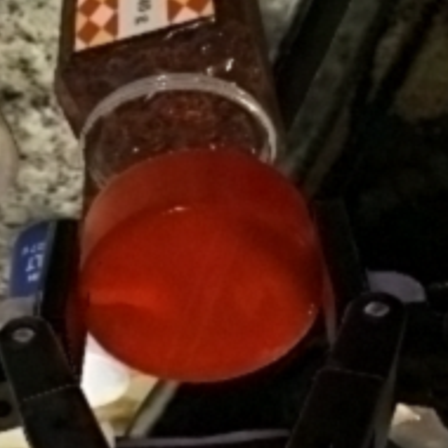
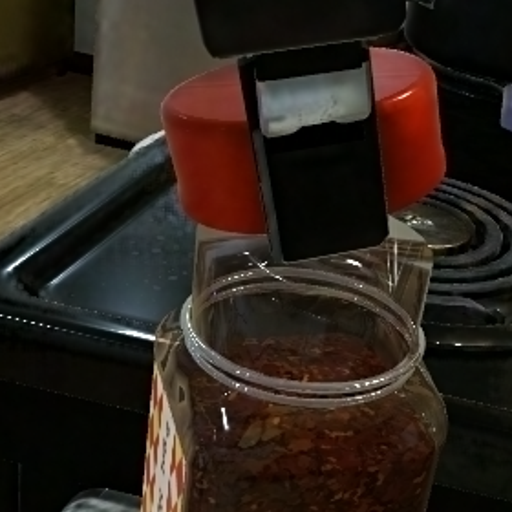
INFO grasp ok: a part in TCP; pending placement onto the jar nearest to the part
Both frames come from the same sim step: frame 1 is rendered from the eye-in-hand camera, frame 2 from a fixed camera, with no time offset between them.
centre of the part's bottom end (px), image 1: (197, 244)
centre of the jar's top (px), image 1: (181, 213)
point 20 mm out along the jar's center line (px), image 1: (185, 278)
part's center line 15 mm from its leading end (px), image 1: (199, 283)
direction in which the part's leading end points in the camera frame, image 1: [-0.02, -0.37, 0.93]
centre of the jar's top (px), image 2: (317, 238)
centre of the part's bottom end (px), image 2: (314, 180)
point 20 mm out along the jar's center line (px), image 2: (331, 150)
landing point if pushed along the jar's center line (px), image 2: (307, 230)
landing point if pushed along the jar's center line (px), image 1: (194, 207)
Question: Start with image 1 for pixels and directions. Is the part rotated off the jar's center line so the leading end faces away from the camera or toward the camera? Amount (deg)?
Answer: away, 16°
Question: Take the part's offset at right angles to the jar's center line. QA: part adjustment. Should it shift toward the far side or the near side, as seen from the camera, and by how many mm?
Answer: Far side, 2.2 mm
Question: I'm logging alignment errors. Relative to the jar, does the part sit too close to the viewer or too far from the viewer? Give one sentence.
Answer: It sits too close to the viewer.
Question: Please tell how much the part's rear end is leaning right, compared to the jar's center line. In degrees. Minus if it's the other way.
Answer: -1
